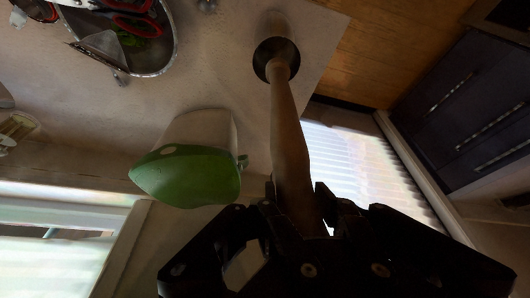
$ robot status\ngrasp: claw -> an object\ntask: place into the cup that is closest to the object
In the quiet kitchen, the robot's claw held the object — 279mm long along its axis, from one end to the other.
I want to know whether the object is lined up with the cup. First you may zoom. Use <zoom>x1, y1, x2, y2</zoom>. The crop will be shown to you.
<zoom>230, 20, 380, 170</zoom>
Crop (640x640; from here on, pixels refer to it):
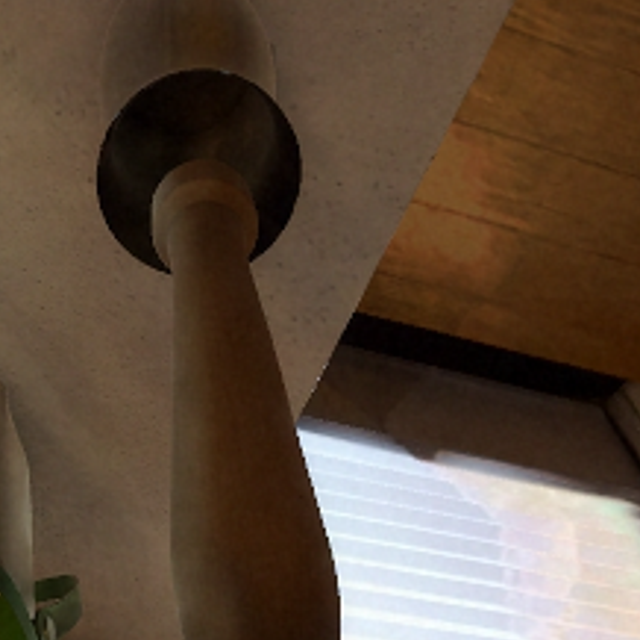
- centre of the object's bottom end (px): [201, 208]
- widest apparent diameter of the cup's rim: 205 px
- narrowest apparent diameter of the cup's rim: 196 px
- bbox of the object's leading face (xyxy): [152, 157, 251, 255]
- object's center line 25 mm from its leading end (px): [205, 240]
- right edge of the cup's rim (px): [300, 163]
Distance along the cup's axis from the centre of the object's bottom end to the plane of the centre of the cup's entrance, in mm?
Hard to tell from this far: about 0 to 12 mm. A closer look would settle it.
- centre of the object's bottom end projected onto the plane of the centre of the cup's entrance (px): [200, 200]
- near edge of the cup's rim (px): [185, 70]
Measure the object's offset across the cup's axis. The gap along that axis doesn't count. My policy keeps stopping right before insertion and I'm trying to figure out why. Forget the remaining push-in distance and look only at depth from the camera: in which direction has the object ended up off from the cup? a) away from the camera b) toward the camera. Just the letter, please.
a
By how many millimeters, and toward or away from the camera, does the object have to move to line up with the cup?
7.2 mm toward the camera.
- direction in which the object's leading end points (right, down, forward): [-0.02, -0.75, 0.66]
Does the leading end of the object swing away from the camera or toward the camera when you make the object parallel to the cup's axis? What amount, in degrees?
1 deg away
